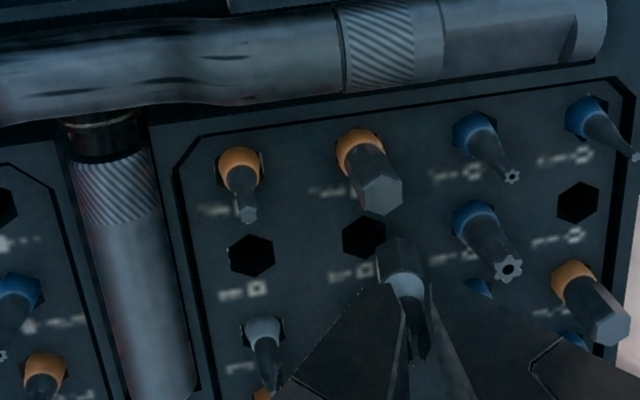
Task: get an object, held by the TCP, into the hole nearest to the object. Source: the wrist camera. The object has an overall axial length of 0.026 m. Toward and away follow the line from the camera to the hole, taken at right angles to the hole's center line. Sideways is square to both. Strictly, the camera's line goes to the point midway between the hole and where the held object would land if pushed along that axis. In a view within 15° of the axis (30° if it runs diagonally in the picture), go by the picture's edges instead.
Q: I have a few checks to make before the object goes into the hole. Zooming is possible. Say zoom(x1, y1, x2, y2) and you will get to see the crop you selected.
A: zoom(280, 150, 520, 390)
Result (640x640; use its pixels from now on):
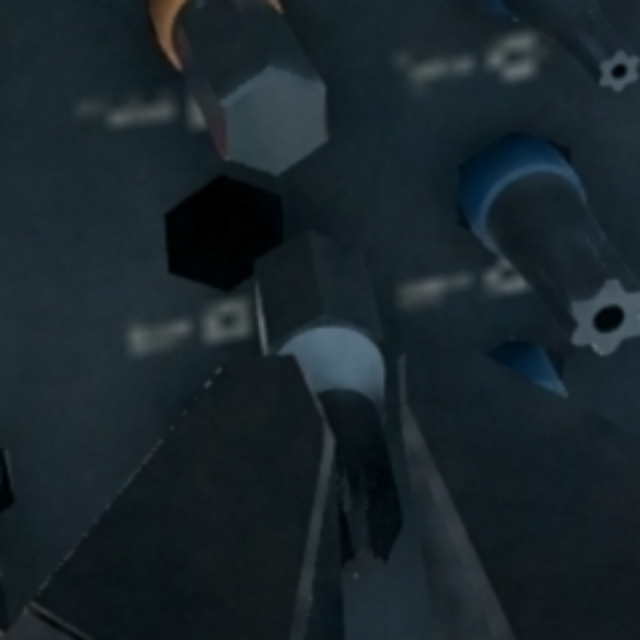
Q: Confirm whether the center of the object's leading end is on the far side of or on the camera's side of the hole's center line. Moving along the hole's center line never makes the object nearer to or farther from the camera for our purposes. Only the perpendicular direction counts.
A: Far side
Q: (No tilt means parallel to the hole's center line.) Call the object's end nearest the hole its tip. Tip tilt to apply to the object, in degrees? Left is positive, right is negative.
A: +8.5°
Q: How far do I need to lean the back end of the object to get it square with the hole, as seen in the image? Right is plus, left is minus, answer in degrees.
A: 8.5°
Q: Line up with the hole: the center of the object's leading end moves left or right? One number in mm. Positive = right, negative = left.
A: -3.4
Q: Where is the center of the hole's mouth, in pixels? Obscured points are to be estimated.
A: [225, 233]
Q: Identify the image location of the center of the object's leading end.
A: [308, 277]
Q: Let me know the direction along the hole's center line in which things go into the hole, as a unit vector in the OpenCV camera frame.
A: [-0.17, -0.46, 0.87]
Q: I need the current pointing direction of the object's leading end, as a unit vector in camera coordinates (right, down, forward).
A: [-0.01, -0.47, 0.88]
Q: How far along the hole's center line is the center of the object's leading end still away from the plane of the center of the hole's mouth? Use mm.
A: 2.7 mm
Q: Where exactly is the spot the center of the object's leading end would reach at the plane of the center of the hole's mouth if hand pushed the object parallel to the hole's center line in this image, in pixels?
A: [297, 253]
